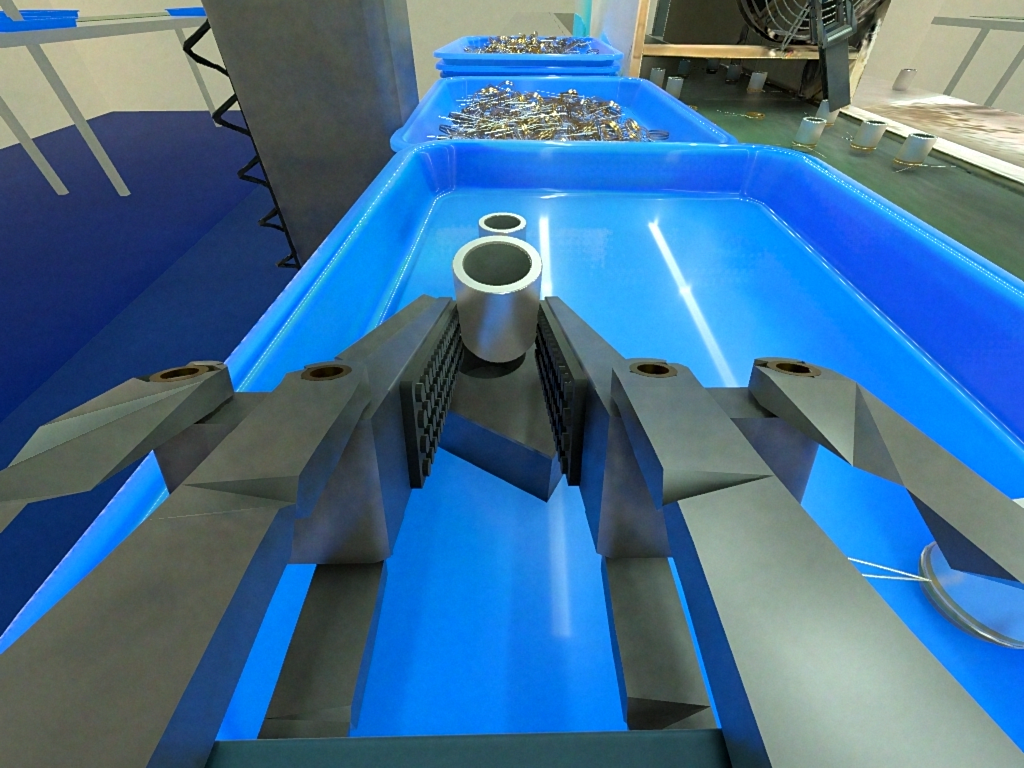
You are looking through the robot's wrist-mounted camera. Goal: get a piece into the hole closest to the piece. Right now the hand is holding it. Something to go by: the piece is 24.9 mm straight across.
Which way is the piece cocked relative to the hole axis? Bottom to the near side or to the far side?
far side

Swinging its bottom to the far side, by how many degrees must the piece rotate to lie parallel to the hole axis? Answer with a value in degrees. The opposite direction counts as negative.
-10.7

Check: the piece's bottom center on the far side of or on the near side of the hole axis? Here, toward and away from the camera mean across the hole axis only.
near side

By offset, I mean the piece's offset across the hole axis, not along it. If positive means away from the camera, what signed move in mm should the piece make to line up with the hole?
+5.2 mm

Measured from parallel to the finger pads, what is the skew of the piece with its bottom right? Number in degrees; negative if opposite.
0.0
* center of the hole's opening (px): (487, 352)
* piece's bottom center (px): (499, 338)
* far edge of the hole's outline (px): (487, 330)
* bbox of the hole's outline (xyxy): [449, 330, 525, 378]
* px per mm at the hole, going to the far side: 1.8
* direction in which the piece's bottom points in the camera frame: [-0.01, 0.58, 0.81]
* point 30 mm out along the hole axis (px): (484, 278)
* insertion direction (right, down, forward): [0.00, 0.72, 0.69]
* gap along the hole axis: 10.4 mm
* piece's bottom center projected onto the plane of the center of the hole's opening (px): (499, 361)
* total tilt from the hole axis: 10.7 deg
